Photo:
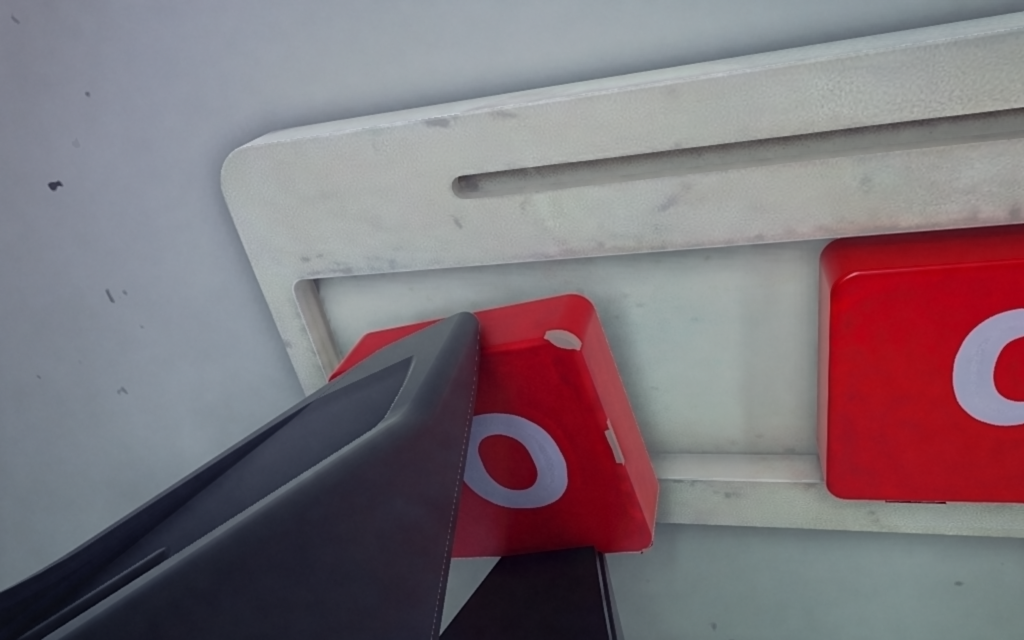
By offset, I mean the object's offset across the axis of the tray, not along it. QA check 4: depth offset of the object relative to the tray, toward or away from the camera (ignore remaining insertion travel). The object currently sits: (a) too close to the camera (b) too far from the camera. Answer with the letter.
b
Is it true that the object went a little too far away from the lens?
Yes
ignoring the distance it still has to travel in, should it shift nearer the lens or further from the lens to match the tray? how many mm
nearer the lens, 3 mm
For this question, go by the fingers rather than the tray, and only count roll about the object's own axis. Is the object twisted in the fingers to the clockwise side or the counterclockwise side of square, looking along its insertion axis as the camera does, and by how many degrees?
the clockwise side, 6.2 degrees
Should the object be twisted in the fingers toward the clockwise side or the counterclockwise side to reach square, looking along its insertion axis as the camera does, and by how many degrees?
the counterclockwise side, 6.2 degrees
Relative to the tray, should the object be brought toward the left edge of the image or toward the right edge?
It should be brought toward the right edge.
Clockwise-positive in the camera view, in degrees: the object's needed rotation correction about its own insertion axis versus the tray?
9.3°
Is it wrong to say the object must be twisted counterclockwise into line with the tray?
Yes
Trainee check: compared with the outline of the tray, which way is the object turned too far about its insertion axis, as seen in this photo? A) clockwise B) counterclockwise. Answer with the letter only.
B
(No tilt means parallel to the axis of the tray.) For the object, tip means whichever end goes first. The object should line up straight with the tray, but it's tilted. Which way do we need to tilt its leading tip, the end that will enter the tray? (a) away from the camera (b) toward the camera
a
